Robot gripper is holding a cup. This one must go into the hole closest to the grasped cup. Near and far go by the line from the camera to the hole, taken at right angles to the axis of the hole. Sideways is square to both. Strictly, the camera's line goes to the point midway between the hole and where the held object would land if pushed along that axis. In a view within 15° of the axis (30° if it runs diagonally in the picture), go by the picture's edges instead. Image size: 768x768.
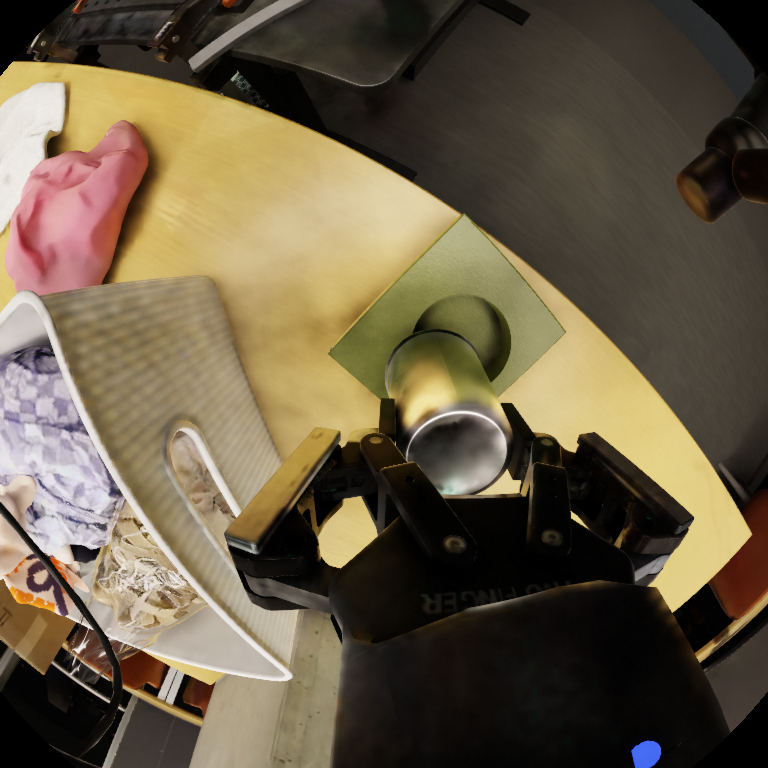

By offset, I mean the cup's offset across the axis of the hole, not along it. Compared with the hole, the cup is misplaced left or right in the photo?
Left

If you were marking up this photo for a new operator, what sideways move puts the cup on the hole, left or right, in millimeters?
Right, 26.2 mm

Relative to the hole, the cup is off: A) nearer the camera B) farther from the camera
B

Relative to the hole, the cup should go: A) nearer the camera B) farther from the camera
A
